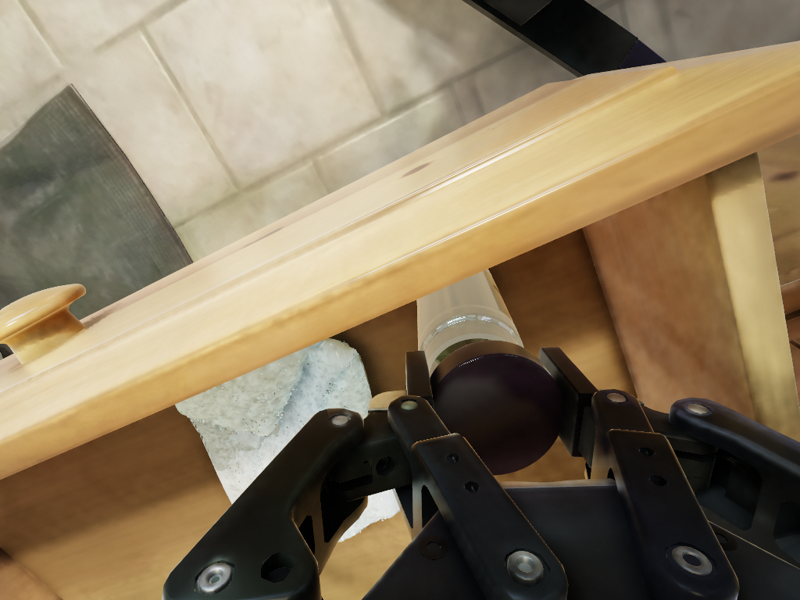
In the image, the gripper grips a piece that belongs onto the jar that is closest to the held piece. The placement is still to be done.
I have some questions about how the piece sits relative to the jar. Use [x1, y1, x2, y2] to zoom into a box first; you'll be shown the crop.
[370, 280, 590, 500]
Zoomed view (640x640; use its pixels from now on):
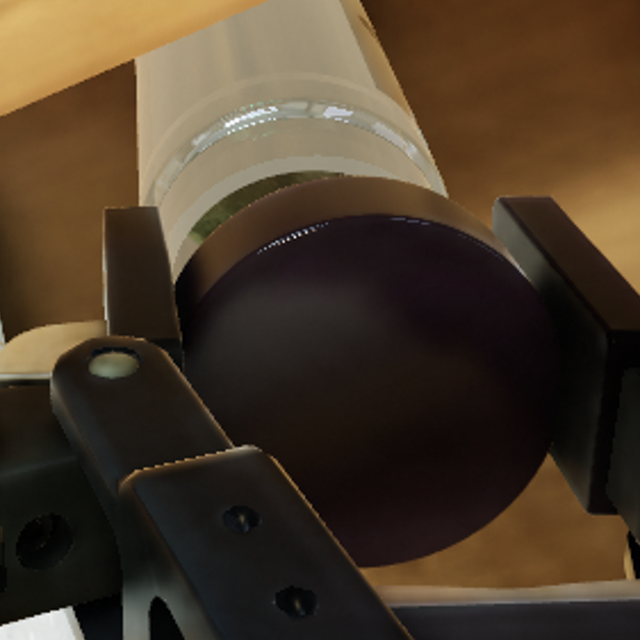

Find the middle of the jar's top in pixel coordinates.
[306, 290]

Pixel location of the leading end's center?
[344, 348]

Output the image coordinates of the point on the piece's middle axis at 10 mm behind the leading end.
[362, 392]

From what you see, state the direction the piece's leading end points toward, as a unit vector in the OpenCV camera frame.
[-0.01, -0.28, 0.96]

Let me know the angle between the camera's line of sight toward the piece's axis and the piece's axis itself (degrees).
30.9 deg

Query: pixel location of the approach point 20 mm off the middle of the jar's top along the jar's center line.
[327, 391]

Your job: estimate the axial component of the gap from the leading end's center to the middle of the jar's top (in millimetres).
10.6 mm

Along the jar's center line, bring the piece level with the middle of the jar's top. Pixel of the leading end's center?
[332, 296]

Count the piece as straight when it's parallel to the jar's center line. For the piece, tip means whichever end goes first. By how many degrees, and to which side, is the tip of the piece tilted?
4.2° to the left

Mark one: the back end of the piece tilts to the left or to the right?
right

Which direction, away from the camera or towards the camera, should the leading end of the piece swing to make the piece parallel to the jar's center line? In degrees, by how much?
towards, 6.5 deg

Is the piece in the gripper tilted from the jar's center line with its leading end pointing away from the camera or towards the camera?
away

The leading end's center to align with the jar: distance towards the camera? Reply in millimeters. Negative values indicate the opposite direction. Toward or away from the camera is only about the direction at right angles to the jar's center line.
1.6

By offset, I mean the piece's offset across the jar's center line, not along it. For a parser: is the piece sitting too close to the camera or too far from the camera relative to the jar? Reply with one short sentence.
It is too far from the camera.
